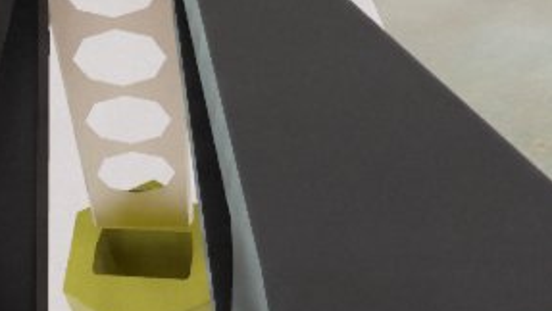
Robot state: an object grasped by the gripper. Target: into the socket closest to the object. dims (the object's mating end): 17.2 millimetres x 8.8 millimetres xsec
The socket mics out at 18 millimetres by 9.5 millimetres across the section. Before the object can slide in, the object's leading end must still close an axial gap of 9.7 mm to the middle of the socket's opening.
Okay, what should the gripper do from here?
Swing the object's tail end 4.1° left, pivoting on its leading end. Turn it 6.4° clockwise, as seen from its tail end. Shift the object 2.2 mm left and 3.0 mm to the near side. Then slide it straight in.
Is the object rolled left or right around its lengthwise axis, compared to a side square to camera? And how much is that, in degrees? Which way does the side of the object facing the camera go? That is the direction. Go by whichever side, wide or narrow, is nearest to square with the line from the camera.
Left, 7.1°
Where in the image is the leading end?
(143, 209)
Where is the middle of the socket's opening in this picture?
(143, 253)
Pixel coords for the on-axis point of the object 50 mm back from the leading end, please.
(120, 23)
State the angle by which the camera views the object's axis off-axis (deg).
30.7°
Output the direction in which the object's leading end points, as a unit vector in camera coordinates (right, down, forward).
[0.09, 0.57, 0.82]
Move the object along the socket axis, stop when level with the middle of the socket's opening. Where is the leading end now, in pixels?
(150, 235)
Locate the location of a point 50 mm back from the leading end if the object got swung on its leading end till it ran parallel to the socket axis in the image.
(94, 27)
